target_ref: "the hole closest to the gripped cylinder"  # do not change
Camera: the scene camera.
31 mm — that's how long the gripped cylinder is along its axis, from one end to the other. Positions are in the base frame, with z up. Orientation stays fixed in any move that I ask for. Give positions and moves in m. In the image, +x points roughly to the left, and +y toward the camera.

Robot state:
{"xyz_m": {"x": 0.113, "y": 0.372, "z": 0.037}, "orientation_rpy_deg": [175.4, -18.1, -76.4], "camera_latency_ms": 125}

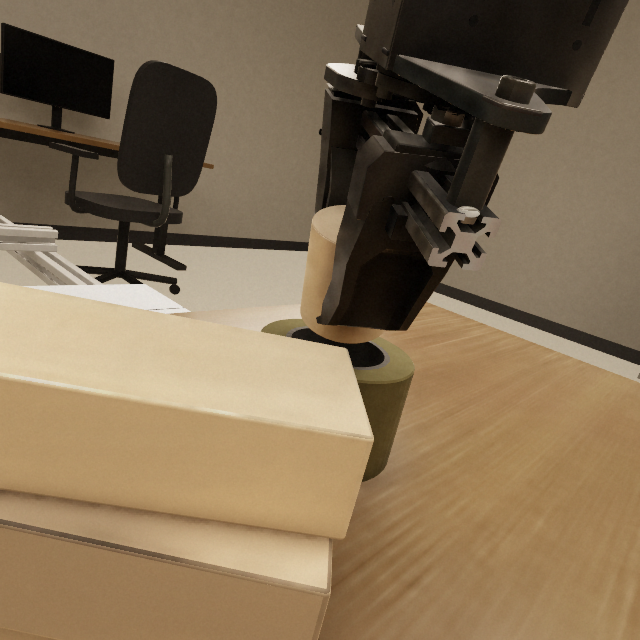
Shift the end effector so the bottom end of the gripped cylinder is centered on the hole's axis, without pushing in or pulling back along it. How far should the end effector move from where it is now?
{"x": -0.001, "y": -0.004, "z": 0.000}
